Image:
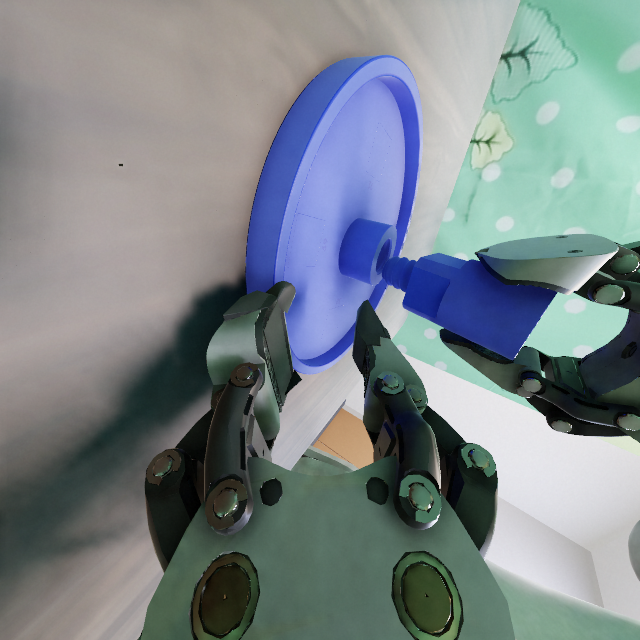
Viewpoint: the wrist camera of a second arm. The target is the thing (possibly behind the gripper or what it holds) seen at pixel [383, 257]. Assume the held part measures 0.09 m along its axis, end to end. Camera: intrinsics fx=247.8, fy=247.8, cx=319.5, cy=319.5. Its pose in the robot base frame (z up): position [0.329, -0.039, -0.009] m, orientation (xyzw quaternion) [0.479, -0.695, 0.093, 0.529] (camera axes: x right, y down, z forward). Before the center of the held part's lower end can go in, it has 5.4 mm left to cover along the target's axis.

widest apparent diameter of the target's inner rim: 37 px
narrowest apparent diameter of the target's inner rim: 10 px
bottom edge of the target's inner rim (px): [377, 274]
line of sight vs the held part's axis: 62°
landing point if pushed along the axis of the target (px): [381, 266]

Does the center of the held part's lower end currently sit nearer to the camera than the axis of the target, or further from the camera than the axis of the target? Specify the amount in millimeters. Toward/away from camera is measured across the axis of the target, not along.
Hard to tell from this view: probably between 0.0 mm and 11.0 mm further. I'd look again from closer, or from another side.

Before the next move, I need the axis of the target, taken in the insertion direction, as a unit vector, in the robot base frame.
[0.00, 0.00, -1.00]

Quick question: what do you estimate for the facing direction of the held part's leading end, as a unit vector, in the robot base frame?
[-0.06, -0.23, -0.97]

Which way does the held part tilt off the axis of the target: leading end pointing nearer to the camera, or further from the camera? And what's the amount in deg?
further, 14°

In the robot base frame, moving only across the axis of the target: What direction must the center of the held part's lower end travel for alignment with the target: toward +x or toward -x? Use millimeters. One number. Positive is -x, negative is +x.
-7.0

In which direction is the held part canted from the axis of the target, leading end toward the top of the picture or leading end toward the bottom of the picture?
up

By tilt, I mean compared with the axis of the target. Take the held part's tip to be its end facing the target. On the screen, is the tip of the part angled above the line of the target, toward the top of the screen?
Yes
